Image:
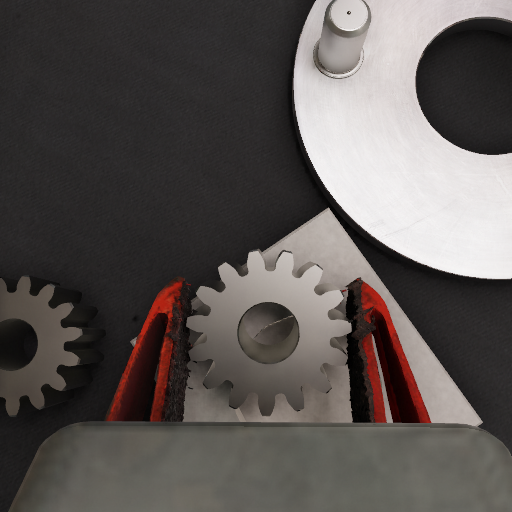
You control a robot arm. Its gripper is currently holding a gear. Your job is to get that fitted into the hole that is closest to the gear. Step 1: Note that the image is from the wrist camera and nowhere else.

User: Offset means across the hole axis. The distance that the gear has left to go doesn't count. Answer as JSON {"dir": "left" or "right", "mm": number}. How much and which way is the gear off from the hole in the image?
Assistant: {"dir": "left", "mm": 11}
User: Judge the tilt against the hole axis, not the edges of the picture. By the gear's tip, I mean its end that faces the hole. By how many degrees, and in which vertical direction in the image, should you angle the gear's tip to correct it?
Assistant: 10° down
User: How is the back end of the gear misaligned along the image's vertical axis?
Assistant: Tilted down
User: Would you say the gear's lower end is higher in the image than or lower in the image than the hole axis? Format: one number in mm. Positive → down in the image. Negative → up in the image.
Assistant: -21
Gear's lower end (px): [269, 319]
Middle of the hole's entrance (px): [307, 389]
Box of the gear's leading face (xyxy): [198, 248, 339, 389]
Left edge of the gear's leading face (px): [197, 319]
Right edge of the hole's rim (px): [382, 389]
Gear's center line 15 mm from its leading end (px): [268, 327]
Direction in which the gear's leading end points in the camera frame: [0.03, -0.02, 1.00]
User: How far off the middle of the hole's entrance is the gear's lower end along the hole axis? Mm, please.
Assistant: Can't tell exactly from nearly end-on: probably 0 to 10 mm. A look from the side would help.
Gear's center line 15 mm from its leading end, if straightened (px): [269, 317]
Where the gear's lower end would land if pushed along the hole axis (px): [268, 320]
